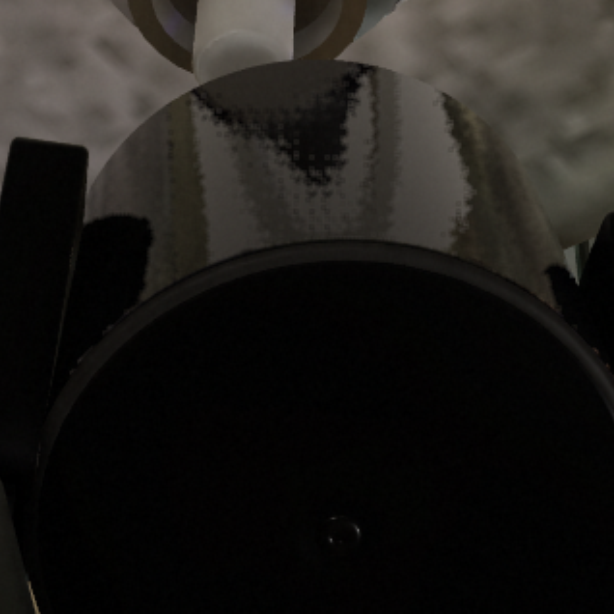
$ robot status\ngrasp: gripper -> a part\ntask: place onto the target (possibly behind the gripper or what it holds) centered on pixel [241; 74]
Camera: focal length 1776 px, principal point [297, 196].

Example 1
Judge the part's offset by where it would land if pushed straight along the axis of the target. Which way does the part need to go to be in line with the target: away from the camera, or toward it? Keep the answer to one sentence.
It needs to go away from the camera.
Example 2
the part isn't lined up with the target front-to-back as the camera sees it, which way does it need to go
back, away from the camera
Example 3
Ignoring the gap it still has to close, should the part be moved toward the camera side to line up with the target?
No
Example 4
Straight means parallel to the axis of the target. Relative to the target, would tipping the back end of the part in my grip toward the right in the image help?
No
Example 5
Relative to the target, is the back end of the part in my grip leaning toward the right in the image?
Yes
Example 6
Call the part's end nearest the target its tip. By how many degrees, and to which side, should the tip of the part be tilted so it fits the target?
2° to the right
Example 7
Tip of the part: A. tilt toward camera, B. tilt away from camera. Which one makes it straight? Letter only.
A
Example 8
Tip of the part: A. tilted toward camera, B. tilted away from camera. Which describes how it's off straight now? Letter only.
B
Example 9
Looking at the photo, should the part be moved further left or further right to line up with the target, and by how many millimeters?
Further left, 9 mm
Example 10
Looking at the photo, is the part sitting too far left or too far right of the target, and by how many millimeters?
Too far right, 9 mm
